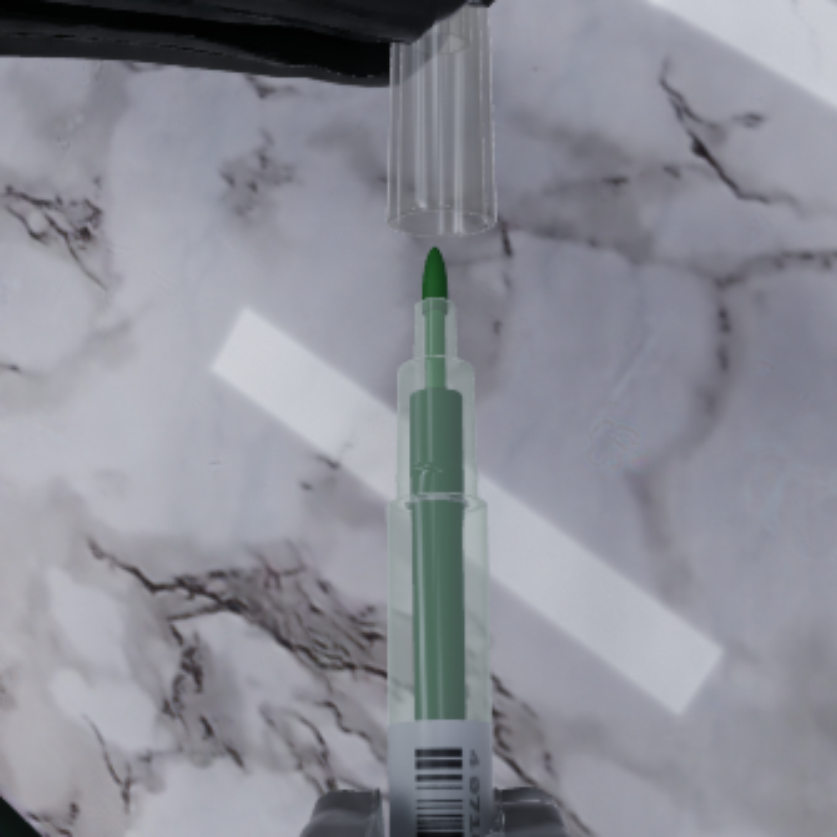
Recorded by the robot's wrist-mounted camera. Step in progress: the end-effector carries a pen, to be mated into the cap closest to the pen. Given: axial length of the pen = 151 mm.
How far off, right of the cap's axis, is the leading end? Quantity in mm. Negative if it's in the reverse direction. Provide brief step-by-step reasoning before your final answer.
Leading end at (434, 246), cap at (441, 223)
Gap along the axis ≈ 0.2 mm
Pushed straight in, it lands at (434, 244)
Its miss has a component of 7.1 px left
Scale that way ≈ 10.19 px/mm
Offset = 7.1 / 10.19 = 0.7 mm
Answer: -0.7

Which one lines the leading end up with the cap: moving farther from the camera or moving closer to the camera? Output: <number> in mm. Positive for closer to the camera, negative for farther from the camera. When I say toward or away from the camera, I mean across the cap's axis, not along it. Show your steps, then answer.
Leading end at (434, 246), cap at (441, 223)
Gap along the axis ≈ 0.2 mm
Pushed straight in, it lands at (434, 244)
Its miss has a component of 21.3 px farther from the camera
Scale that way ≈ 2.66 px/mm
Offset = 21.3 / 2.66 = 8.0 mm
Answer: 8.0

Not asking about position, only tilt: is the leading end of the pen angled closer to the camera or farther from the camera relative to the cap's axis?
farther

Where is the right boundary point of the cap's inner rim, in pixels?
(486, 223)

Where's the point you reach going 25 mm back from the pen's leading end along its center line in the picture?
(437, 484)

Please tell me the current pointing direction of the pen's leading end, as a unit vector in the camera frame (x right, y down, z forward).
[-0.02, -0.99, 0.14]

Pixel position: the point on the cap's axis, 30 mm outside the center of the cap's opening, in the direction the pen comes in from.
(445, 533)

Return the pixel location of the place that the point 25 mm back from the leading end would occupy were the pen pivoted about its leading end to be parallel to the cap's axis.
(437, 491)
